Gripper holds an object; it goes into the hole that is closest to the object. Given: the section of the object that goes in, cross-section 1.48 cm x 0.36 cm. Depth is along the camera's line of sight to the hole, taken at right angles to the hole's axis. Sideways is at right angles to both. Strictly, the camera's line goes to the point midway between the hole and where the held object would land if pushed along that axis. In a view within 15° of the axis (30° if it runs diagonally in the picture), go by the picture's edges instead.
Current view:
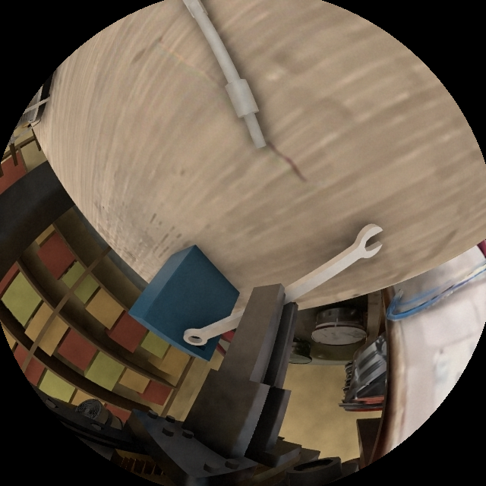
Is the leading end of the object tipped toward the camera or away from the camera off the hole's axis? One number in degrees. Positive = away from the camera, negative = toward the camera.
-5
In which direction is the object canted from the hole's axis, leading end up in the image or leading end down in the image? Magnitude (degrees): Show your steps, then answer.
Leading end at [187, 340]
50 mm back along its center line: [253, 312]
If it were straight, that would be at [249, 354]
The difference has a component of 44.0 px up in the image
At about 1.99 px/mm, that's 44.0 / 1.99 = 22.1 mm
Its tail end leans asin(22.1 / 50) = 26° that way, so its leading end points down in the image
Final answer: Down, 26°
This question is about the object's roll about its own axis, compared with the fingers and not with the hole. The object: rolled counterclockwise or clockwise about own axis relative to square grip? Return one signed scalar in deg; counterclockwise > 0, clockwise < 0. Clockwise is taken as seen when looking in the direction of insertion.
-1
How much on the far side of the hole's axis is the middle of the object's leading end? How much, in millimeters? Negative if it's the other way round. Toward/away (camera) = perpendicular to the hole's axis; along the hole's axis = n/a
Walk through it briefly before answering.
Leading end at [187, 340], hole at [197, 344]
Gap along the axis ≈ 3.8 mm
Pushed straight in, it lands at [184, 339]
Its miss has a component of 13.9 px toward the camera
Scale that way ≈ 1.21 px/mm
Offset = 13.9 / 1.21 = 11.5 mm
Final answer: -11.5
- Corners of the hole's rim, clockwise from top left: [191, 336], [206, 346], [203, 351], [188, 341]
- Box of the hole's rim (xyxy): [188, 336, 206, 351]
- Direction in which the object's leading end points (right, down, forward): [-0.81, 0.53, 0.23]
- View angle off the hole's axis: 37°
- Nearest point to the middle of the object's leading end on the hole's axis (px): [200, 345]
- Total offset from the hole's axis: 11.5 mm
